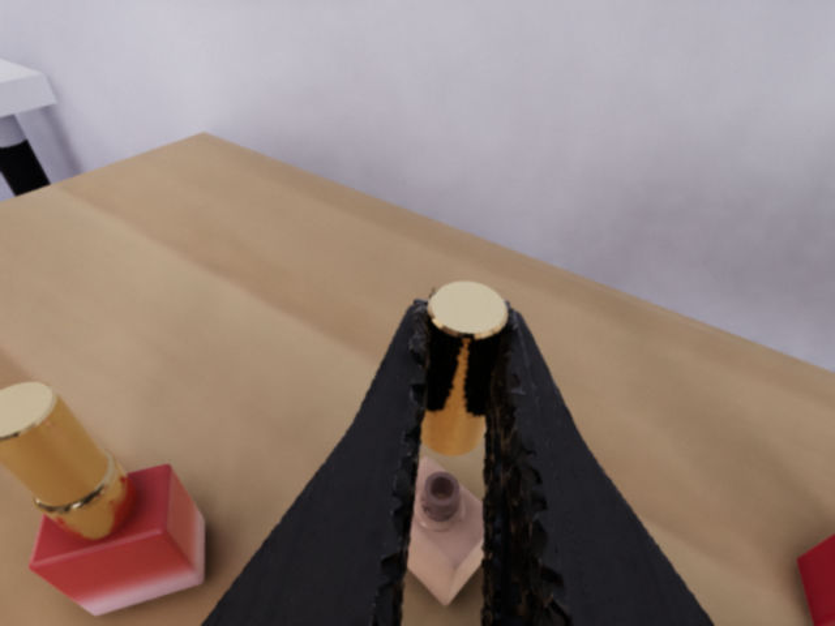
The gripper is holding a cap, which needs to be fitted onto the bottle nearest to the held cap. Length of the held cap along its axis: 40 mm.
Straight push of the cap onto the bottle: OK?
No. Tilt the cap's upper end 4° away from the viewer, pivoting on its leading end. Then guide it straight on.
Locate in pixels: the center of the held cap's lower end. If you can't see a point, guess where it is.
(450, 424)
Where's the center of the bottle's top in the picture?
(441, 488)
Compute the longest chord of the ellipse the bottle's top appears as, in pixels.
37
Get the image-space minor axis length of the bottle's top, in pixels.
34
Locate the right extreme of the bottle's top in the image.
(460, 491)
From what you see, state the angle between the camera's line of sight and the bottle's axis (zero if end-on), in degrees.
28
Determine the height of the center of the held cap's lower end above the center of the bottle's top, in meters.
0.0291
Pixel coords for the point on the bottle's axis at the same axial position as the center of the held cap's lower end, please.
(450, 427)
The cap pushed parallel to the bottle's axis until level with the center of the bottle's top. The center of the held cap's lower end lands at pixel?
(441, 485)
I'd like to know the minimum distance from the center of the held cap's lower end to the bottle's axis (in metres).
0.0008
